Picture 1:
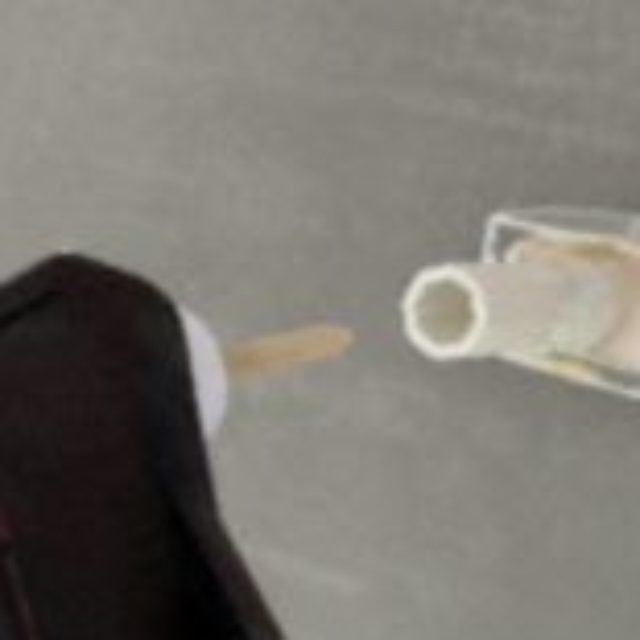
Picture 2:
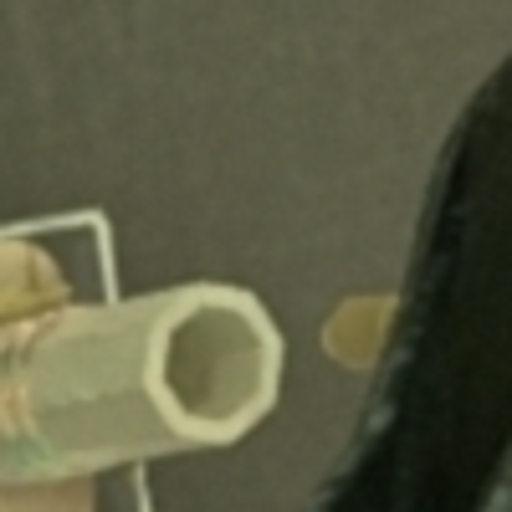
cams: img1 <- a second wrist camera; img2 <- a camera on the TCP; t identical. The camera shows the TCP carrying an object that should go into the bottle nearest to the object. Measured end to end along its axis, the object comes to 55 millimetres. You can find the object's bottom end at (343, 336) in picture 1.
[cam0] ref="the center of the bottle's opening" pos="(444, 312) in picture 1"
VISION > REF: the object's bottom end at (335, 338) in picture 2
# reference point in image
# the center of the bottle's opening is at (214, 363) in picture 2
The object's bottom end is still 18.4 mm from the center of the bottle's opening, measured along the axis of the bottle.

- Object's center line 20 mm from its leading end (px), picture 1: (218, 365)
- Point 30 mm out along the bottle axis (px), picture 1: (278, 323)
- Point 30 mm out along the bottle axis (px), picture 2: (462, 311)
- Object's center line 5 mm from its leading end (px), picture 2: (370, 330)
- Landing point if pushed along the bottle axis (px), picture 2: (189, 368)
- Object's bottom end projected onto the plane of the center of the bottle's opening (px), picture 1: (440, 328)
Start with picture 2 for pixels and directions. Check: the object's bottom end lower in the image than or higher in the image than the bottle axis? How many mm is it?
0 mm
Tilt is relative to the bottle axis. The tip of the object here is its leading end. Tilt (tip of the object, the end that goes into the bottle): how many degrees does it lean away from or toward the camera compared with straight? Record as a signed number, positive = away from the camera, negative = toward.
6°
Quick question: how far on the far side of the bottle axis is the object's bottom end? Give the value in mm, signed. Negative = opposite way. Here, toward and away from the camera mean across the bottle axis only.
-2
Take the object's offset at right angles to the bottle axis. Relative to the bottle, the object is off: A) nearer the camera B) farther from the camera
A
